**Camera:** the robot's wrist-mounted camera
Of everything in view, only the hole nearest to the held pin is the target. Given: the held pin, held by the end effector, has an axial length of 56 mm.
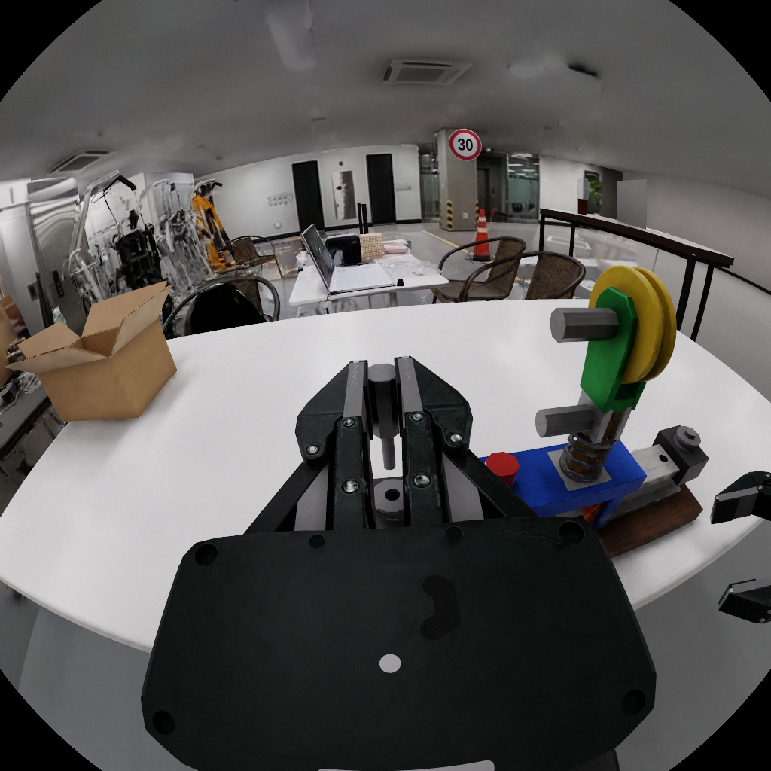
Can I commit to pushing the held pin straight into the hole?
Yes. It's lined up and straight, so slide it straight in.
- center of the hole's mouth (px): (392, 494)
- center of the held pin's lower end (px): (389, 466)
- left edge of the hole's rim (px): (385, 495)
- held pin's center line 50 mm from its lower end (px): (382, 384)
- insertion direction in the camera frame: [0.07, 0.84, 0.54]
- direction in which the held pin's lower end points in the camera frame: [0.07, 0.83, 0.55]
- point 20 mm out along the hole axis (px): (390, 471)
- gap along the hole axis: 23.9 mm
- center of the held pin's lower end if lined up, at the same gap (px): (389, 466)
